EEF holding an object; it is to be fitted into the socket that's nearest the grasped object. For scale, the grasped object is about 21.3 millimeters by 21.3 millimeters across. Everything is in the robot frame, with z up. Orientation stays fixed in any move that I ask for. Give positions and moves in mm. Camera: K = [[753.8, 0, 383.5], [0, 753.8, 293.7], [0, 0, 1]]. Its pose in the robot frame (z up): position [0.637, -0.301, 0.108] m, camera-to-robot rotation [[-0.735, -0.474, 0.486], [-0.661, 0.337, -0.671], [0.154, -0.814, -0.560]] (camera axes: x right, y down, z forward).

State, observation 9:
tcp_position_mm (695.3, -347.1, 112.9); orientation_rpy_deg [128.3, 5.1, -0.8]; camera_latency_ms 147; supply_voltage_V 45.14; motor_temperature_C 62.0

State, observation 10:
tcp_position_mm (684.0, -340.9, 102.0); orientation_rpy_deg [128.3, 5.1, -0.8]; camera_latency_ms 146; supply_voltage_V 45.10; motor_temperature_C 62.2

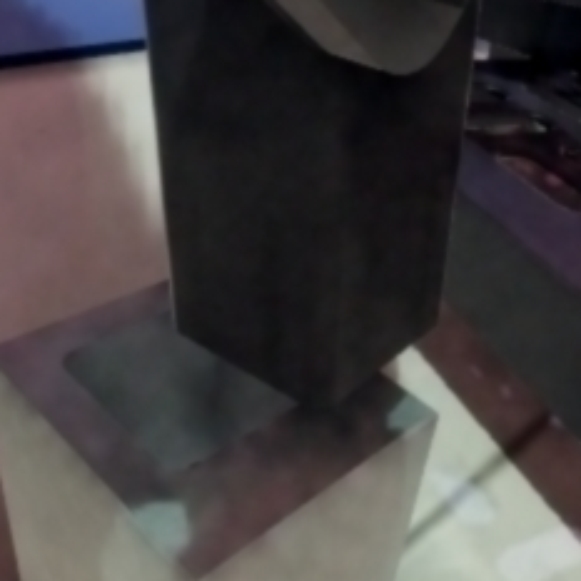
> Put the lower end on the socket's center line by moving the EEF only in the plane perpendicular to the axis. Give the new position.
(693.2, -333.5, 102.0)
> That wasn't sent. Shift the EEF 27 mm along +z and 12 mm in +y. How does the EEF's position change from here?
(0.0, 12.0, 27.0)
